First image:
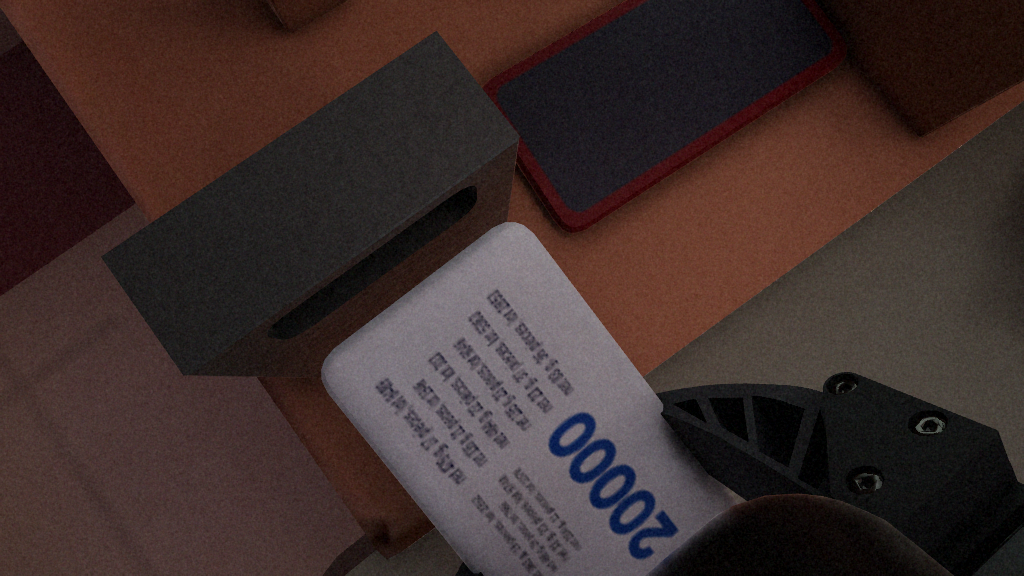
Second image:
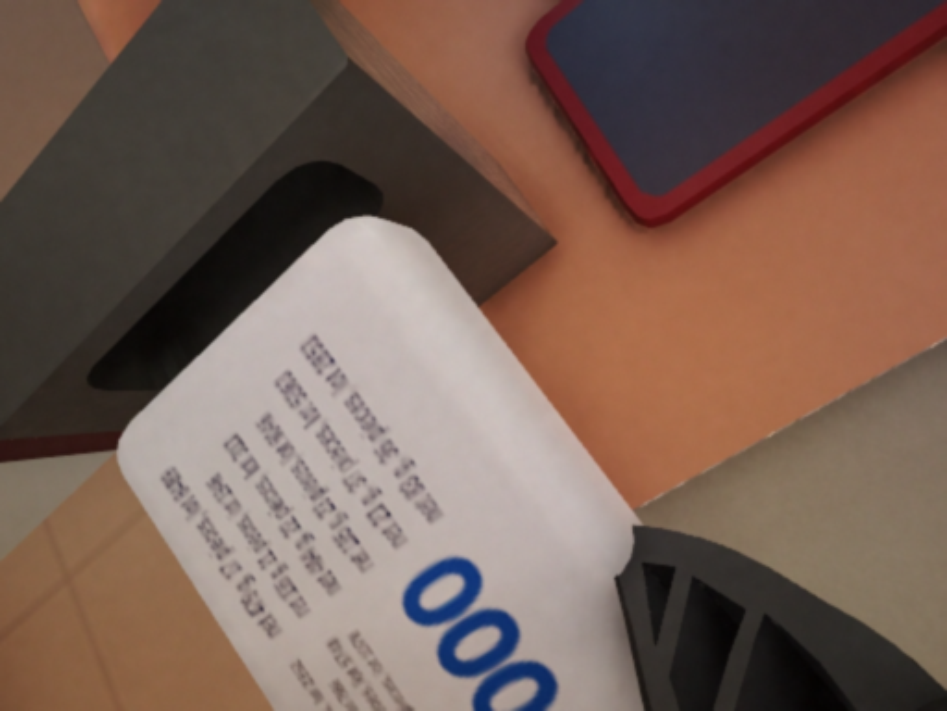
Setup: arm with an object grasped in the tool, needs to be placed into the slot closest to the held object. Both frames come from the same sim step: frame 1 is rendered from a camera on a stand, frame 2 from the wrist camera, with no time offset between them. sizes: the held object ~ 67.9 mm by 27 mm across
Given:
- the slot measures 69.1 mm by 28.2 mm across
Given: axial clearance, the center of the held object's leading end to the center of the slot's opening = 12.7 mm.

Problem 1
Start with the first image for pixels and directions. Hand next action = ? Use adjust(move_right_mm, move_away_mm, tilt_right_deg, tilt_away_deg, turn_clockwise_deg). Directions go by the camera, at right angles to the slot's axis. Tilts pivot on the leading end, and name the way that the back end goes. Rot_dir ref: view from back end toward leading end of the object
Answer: adjust(-4.2, 6.7, -1, -9, 0)
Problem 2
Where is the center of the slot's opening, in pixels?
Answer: (378, 264)
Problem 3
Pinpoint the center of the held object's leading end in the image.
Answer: (414, 287)
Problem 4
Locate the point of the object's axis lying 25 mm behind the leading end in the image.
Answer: (471, 360)
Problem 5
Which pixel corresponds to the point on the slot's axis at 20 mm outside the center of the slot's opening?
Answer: (420, 320)
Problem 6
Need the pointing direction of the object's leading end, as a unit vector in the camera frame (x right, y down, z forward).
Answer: [-0.61, -0.79, -0.07]
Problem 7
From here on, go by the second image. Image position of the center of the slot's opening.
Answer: (237, 291)
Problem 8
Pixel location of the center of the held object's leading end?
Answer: (254, 326)
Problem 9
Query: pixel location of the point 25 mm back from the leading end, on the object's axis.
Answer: (333, 438)
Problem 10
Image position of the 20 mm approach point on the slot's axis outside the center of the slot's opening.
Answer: (282, 374)
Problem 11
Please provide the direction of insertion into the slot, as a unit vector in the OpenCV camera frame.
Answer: [-0.53, -0.81, 0.26]
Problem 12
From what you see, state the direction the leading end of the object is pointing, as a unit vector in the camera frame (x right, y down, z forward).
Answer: [-0.60, -0.79, 0.12]
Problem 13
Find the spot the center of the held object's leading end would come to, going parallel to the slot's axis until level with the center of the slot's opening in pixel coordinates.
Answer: (225, 272)
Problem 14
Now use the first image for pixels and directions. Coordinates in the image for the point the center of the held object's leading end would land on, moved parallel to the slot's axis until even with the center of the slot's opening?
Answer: (387, 250)
